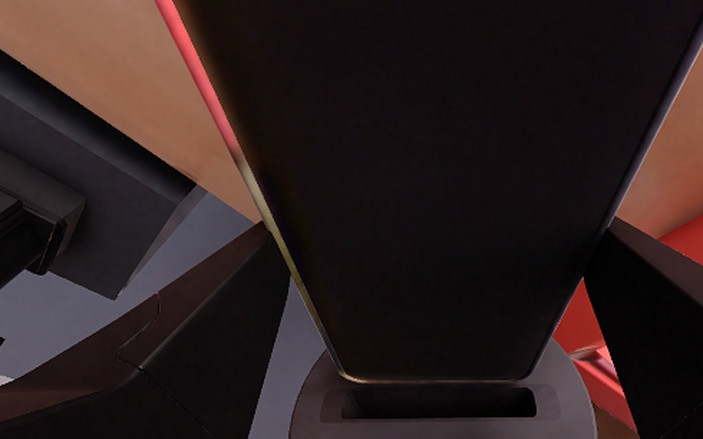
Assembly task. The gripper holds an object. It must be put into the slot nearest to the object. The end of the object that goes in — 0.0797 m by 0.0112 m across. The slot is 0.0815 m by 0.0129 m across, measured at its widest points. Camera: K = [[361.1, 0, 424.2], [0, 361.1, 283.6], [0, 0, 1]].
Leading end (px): (435, 373)
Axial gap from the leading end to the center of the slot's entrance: 4.5 mm
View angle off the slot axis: 27°
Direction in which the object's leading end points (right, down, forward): [0.02, 0.61, 0.79]
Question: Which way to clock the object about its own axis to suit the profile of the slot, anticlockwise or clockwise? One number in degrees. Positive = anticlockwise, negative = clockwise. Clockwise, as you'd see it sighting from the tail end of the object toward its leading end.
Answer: -1
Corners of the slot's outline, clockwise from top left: (345, 391), (532, 387), (537, 416), (339, 419)
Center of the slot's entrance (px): (436, 403)
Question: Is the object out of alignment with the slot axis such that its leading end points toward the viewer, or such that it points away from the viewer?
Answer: Away
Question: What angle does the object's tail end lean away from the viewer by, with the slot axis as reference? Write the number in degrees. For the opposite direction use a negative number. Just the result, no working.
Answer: -7
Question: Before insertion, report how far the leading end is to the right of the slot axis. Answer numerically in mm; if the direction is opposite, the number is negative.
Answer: 2.0
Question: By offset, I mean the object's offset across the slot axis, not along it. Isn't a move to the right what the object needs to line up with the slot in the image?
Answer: No
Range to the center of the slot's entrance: 16.0 cm
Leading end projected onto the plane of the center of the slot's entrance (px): (436, 378)
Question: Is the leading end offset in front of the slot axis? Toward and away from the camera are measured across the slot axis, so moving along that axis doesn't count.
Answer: No
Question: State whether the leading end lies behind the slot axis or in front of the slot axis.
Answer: Behind
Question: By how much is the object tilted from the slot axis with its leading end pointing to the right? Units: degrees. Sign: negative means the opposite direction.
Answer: -4
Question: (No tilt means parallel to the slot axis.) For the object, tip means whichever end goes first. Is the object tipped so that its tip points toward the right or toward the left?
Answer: Its tip points toward the left.
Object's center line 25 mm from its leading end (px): (435, 345)
